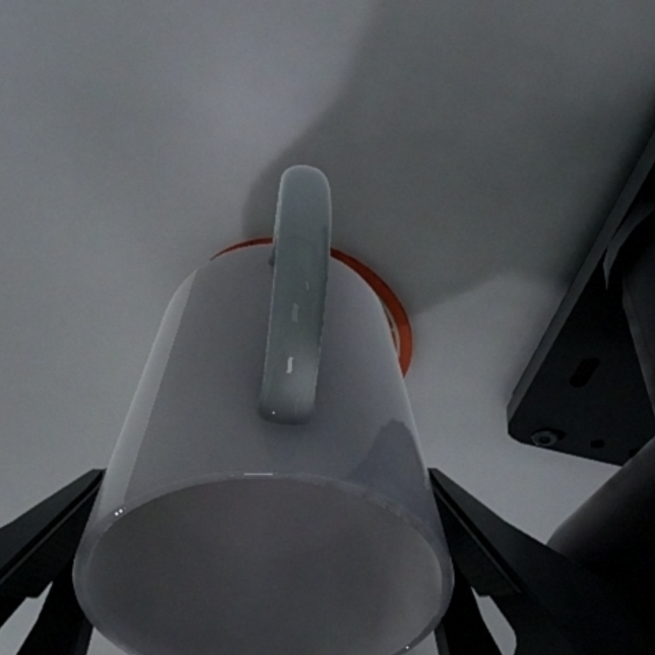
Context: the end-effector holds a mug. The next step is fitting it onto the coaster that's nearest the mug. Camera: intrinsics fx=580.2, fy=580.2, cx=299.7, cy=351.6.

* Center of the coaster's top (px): (294, 341)
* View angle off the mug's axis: 35 deg
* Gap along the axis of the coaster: 34.8 mm
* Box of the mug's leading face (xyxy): [165, 242, 387, 426]
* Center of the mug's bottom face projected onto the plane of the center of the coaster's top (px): (298, 285)
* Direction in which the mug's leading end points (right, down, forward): [-0.01, -0.58, 0.81]
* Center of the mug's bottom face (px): (276, 344)
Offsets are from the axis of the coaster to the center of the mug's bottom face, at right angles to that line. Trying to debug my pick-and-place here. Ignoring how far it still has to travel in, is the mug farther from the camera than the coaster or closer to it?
Closer
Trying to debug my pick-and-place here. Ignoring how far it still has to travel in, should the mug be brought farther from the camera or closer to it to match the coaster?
Farther
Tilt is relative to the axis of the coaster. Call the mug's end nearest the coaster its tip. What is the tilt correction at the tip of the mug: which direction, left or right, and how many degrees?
Right, 11°
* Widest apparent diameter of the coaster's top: 234 px
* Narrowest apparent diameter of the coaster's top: 168 px
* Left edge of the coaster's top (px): (184, 301)
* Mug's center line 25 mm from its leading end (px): (274, 389)
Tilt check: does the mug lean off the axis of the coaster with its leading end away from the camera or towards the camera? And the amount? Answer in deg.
11 deg away
